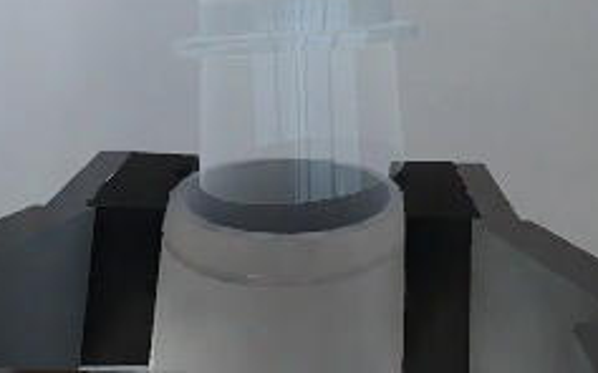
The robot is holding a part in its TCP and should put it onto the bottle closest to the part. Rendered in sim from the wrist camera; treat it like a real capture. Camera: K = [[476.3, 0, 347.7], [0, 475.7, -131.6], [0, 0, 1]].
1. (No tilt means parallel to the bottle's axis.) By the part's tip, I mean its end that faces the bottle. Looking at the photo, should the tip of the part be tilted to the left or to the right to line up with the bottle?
To the left.
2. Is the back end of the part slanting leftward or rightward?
It slants leftward.
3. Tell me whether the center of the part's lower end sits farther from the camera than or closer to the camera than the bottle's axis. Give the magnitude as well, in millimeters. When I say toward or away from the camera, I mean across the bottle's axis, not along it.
Can't tell exactly from this view: somewhere between 8.0 mm closer and 14.0 mm farther. A closer look or another angle would help.
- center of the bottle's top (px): (299, 46)
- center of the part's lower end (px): (289, 188)
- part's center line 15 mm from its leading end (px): (281, 325)
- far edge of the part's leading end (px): (289, 155)
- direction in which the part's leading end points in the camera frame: [0.03, -0.96, 0.29]
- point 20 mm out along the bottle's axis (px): (306, 213)
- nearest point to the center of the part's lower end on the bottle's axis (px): (305, 197)
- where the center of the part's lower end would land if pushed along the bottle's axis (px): (284, 45)
